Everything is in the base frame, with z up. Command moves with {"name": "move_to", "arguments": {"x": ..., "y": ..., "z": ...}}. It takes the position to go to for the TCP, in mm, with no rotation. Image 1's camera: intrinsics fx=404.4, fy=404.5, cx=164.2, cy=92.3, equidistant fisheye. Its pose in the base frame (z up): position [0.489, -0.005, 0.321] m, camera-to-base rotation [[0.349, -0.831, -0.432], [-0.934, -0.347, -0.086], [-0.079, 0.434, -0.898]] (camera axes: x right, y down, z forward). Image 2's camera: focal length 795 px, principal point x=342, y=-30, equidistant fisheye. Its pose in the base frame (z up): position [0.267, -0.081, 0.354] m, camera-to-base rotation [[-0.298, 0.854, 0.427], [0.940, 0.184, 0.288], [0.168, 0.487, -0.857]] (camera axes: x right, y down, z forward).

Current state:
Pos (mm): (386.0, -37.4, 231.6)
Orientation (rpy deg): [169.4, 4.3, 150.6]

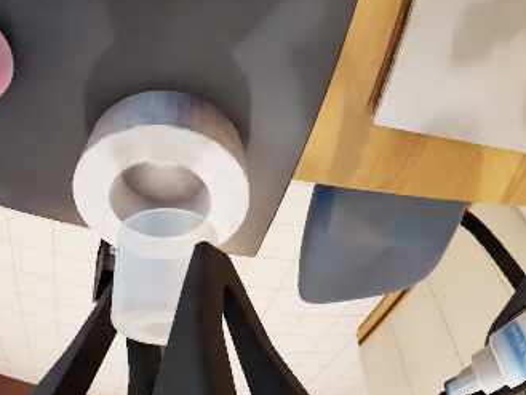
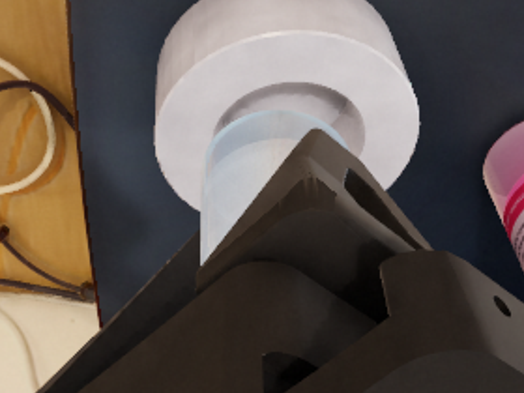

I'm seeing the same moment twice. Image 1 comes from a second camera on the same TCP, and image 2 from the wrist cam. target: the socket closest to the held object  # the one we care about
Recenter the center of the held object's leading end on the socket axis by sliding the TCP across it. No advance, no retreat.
{"name": "move_to", "arguments": {"x": 388.4, "y": -32.2, "z": 231.6}}
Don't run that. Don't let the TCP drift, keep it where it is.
{"name": "move_to", "arguments": {"x": 386.0, "y": -37.4, "z": 231.6}}
